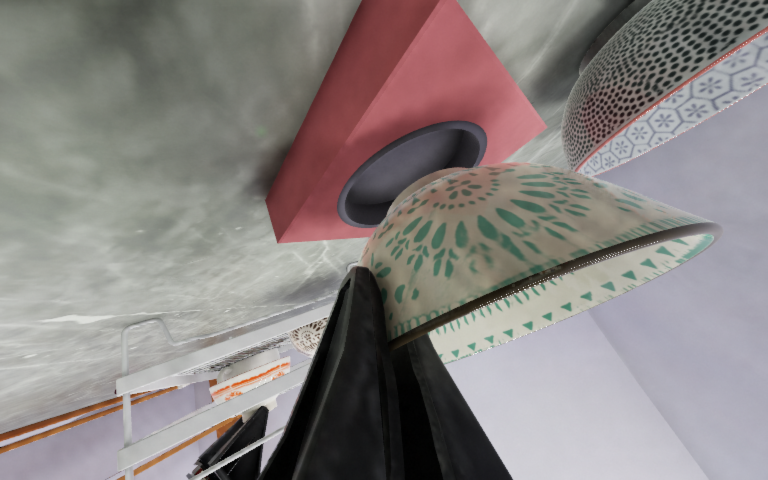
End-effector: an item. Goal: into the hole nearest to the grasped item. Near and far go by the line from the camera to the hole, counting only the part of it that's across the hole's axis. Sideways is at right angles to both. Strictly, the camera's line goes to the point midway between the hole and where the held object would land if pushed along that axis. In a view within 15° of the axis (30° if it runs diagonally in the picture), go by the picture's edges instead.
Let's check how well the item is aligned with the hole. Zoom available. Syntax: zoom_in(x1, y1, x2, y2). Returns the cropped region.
zoom_in(170, 40, 580, 450)
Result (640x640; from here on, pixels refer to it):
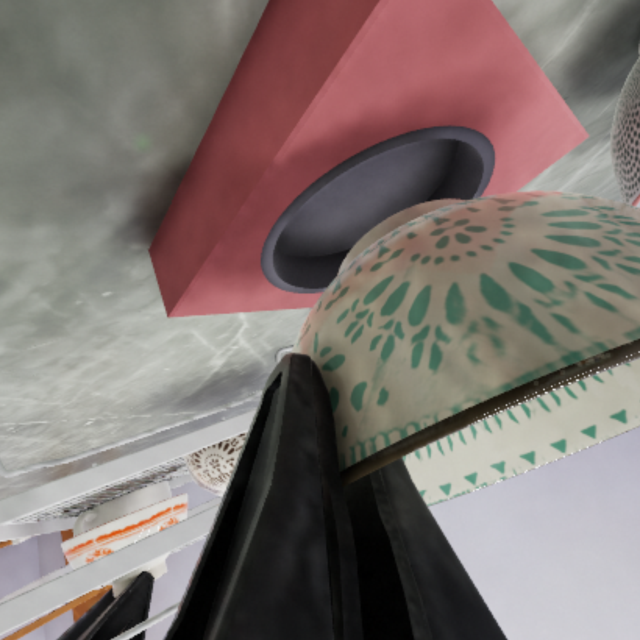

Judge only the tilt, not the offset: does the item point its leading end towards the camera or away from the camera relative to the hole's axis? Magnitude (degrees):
16 deg away

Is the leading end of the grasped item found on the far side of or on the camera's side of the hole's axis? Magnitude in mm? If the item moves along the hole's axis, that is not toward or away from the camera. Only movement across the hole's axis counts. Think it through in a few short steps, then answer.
Leading end at (413, 266), hole at (378, 230)
Gap along the axis ≈ 20.9 mm
Pushed straight in, it lands at (385, 215)
Its miss has a component of 9.3 px towards the camera
Scale that way ≈ 1.28 px/mm
Offset = 9.3 / 1.28 = 7.3 mm
So: 7.3 mm to the camera's side

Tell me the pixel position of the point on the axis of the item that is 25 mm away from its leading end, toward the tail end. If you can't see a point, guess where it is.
(447, 328)

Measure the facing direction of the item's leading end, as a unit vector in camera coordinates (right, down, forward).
[-0.28, -0.79, 0.55]

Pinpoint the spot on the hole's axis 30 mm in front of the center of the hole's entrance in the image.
(415, 301)

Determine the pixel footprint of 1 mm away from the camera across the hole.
1.2

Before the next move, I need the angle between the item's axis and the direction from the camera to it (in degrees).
55

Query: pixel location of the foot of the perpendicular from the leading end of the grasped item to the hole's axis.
(403, 278)
